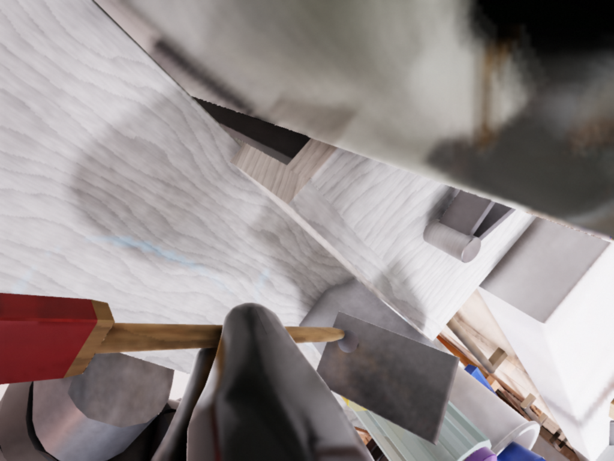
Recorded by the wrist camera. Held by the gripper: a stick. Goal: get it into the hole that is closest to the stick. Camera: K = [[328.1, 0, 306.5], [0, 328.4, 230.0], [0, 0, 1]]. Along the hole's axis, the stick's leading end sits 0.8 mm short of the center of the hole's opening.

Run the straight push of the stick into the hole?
No. Tilt the stick's tail end 12° up in the image and 9° towards the camera, pivoting on its leading end. Move the stick 0.0014 m down in the image and 0.0029 m towards the camera. Then slide it straight in.
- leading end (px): (342, 334)
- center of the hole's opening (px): (348, 341)
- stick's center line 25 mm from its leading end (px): (305, 334)
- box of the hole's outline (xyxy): [337, 330, 358, 352]
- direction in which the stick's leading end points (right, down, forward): [0.55, 0.24, 0.80]
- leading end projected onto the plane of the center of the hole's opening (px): (342, 334)
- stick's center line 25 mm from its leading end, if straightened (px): (320, 324)
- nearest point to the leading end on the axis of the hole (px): (347, 340)
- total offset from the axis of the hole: 0.0033 m
